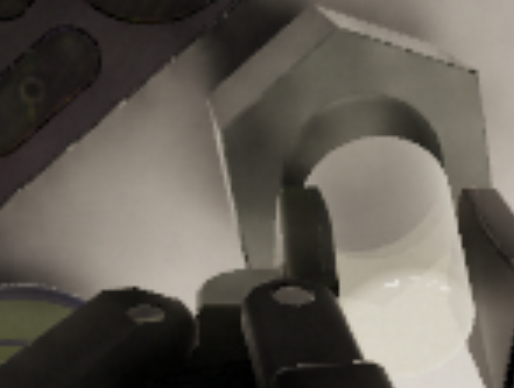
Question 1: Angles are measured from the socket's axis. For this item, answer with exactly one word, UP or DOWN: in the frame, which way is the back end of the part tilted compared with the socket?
DOWN
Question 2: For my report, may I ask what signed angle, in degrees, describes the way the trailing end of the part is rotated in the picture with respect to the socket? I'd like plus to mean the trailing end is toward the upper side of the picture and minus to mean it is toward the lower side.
-14°
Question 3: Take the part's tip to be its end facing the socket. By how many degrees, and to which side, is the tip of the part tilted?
5° to the right
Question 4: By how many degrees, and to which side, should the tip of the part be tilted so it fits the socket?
5° to the left
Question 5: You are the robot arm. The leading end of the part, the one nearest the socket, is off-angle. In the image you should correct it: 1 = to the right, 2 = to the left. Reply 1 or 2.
2
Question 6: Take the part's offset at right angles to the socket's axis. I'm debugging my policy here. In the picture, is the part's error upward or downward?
Downward
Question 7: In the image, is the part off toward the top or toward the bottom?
Bottom
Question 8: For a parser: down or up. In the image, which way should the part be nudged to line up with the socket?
up
